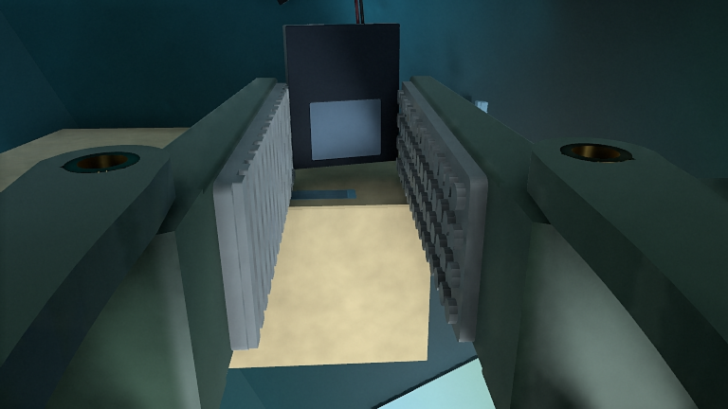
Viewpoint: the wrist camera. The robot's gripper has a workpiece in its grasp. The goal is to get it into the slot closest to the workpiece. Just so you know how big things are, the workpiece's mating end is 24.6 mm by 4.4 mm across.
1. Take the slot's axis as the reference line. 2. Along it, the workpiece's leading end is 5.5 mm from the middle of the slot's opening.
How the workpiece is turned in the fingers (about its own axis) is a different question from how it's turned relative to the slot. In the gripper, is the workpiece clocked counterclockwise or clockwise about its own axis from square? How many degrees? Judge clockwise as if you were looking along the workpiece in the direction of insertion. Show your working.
Across its leading end, its midline runs from (292, 167) to (395, 158)
Square in the fingers, that would run from (291, 163) to (397, 161)
So it's rolled about 13° counterclockwise
Answer: 13° counterclockwise
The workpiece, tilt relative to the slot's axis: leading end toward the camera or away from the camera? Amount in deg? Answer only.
2° away
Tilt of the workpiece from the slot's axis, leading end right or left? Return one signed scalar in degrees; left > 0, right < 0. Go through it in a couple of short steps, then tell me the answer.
Leading end at (345, 162)
30 mm back along its center line: (341, 26)
If it were straight, that would be at (343, 26)
The difference has a component of 1.7 px left
At about 4.69 px/mm, that's 1.7 / 4.69 = 0.4 mm
Its back end leans asin(0.4 / 30) = 1° that way, so its leading end points right
Answer: -1
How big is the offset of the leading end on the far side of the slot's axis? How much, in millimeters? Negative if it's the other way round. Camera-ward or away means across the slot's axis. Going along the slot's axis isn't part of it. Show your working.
Leading end at (345, 162), slot at (289, 195)
Gap along the axis ≈ 5.5 mm
Pushed straight in, it lands at (345, 185)
Its miss has a component of 8.5 px away from the camera
Scale that way ≈ 1.27 px/mm
Offset = 8.5 / 1.27 = 6.7 mm
Answer: 6.7
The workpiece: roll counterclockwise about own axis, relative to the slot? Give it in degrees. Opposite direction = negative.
12
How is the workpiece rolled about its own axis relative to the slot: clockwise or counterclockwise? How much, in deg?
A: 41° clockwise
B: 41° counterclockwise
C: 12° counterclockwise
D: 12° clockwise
C
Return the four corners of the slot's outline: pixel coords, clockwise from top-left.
(232, 192), (348, 190), (349, 198), (227, 200)
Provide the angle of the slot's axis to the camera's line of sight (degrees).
73
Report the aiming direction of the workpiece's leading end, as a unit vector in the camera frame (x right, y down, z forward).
[0.01, 0.94, 0.34]
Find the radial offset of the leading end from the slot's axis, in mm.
14.4
